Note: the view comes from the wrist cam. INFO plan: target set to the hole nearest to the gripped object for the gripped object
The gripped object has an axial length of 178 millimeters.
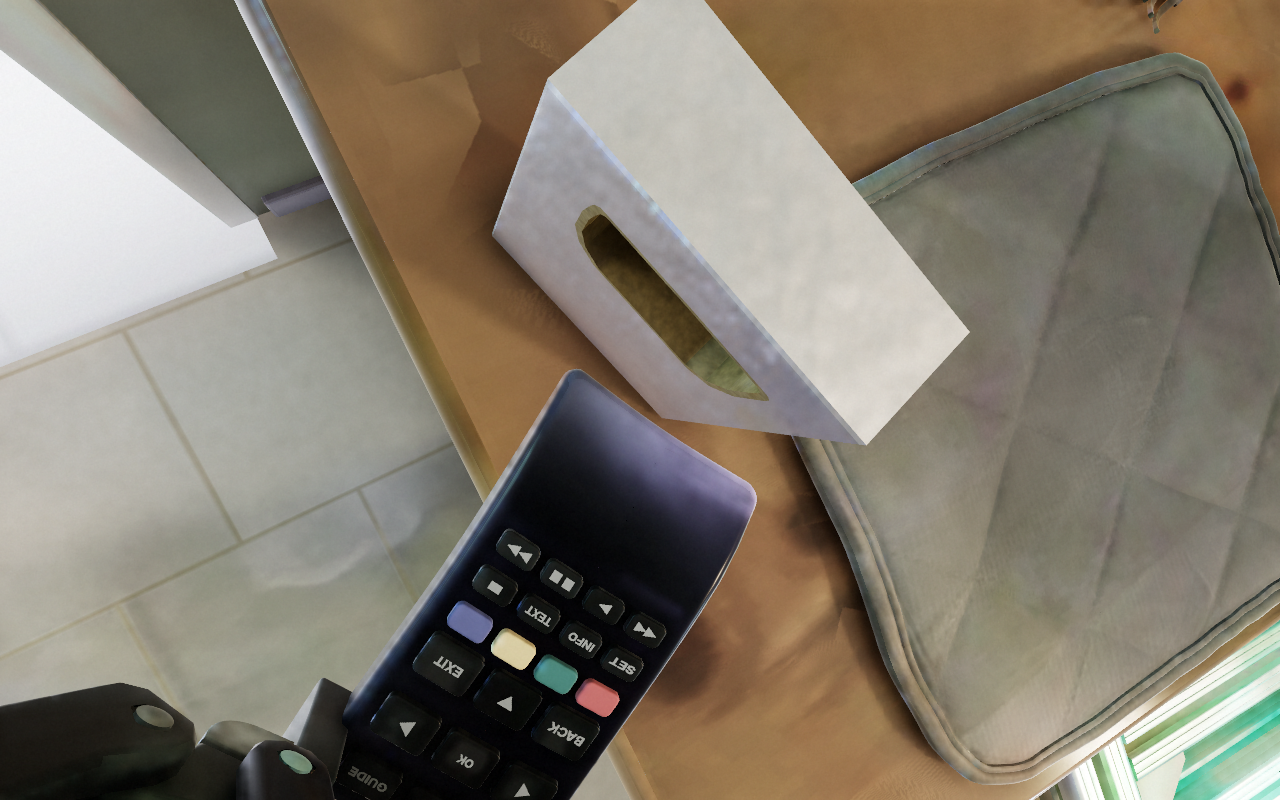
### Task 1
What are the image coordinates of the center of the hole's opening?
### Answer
(661, 311)

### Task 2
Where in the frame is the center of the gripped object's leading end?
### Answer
(666, 425)

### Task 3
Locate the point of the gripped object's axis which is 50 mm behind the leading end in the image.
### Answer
(516, 639)

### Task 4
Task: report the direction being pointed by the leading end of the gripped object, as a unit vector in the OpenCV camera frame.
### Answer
[0.57, -0.82, 0.00]

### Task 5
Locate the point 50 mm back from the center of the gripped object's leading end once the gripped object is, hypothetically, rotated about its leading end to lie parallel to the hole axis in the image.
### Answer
(474, 620)

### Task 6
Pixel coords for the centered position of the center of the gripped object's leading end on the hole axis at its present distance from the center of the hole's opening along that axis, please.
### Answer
(605, 366)

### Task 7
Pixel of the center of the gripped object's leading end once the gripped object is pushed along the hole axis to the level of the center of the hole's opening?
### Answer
(722, 368)

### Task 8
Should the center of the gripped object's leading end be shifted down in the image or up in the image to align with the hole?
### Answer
Up

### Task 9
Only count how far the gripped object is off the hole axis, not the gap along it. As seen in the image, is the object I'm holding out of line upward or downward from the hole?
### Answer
downward

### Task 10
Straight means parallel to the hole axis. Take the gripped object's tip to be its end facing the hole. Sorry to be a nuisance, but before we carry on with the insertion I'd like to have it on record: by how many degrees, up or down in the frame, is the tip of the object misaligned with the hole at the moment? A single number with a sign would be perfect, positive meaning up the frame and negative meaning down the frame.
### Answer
+10°

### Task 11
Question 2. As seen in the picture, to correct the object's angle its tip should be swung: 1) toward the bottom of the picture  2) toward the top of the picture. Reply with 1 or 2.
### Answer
1

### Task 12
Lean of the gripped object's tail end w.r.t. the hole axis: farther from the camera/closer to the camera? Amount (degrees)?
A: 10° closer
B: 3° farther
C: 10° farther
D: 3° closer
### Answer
C

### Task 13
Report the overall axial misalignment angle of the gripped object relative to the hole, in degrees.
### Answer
14°
